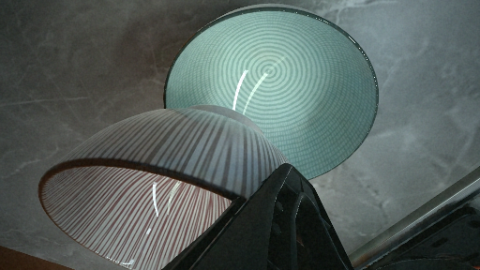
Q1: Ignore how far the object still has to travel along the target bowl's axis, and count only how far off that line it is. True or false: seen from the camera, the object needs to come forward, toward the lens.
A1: True

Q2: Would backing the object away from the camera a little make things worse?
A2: Yes

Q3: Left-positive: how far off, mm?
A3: 23.7 mm

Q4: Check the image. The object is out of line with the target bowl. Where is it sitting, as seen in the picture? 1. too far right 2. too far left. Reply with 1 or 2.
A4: 2

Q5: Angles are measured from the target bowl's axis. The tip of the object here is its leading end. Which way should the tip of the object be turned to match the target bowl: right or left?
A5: Left

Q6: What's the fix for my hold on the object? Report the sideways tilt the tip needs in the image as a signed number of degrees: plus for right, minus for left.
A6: -9°

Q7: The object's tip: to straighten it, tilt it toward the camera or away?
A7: Away, by 12°.

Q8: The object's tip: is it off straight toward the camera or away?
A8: Toward, by 12°.

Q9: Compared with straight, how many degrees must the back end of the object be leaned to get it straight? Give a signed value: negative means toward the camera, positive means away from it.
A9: -12°
